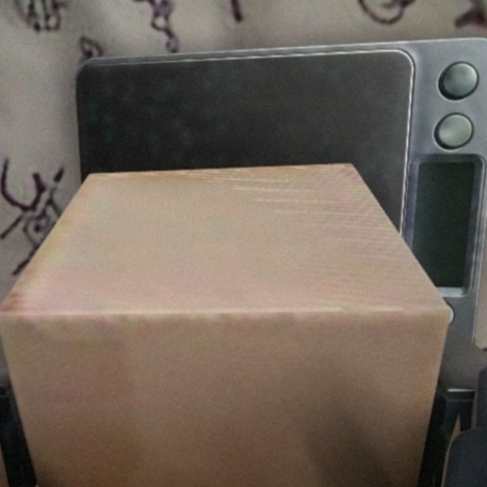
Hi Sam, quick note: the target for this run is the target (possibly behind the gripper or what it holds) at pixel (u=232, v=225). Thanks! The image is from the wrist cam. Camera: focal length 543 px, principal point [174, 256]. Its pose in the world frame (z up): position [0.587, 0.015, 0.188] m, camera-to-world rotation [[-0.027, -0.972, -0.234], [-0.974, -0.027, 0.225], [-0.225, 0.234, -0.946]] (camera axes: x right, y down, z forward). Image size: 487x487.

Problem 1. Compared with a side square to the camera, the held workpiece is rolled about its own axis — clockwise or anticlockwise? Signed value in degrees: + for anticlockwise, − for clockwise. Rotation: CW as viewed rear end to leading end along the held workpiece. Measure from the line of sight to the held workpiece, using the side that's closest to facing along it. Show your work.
Across its leading end, its midline runs from [104, 283] to [343, 278]
Square to the camera, that would run from [103, 279] to [342, 282]
So it's rolled about 2° anticlockwise
Final answer: +2
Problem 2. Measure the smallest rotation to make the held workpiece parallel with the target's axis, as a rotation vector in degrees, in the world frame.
[-8, 14, 0]
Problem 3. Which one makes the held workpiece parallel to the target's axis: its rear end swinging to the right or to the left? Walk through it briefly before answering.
Leading end at [220, 281]
50 mm back along its center line: [219, 429]
If it were straight, that would be at [177, 366]
The difference has a component of 41.3 px to the right
At about 5.97 px/mm, that's 41.3 / 5.97 = 6.9 mm
Its rear end leans asin(6.9 / 50) = 8° that way, so its leading end points to the left
Final answer: left
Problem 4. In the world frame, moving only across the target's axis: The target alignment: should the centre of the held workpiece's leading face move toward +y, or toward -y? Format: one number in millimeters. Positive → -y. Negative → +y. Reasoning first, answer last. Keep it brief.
Move to the right ≈ -1.8 mm, along [-0.03, -1.00, 0.00]
Move toward the bottom of the picture ≈ -7.2 mm, along [-1.00, 0.03, 0.00]
y: -1.8 × -1.0 + -7.2 × 0.03 = 1.6 mm
Final answer: -1.6
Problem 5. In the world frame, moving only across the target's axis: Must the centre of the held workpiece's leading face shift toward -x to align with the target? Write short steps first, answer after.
Move to the right ≈ -1.8 mm, along [-0.03, -1.00, 0.00]
Move toward the bottom of the picture ≈ -7.2 mm, along [-1.00, 0.03, 0.00]
x: -1.8 × -0.03 + -7.2 × -1.0 = 7.3 mm
Final answer: no
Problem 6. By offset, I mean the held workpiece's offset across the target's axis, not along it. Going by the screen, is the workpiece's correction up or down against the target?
The correction is up on the screen.
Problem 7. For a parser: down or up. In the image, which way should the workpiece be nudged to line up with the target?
up
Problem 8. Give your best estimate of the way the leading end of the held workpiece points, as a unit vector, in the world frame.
[0.24, 0.13, -0.96]
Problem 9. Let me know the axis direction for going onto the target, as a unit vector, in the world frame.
[0.00, 0.00, -1.00]
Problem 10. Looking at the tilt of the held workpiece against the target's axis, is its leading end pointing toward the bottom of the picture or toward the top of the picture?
up
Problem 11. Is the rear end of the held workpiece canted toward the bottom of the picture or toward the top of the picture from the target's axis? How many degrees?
13° down
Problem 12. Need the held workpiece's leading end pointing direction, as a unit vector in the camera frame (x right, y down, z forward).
[0.08, -0.46, 0.88]
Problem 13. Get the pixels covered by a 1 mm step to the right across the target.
3.2
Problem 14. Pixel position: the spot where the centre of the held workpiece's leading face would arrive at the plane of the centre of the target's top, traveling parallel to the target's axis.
[238, 248]
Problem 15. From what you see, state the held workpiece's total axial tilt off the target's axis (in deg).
16
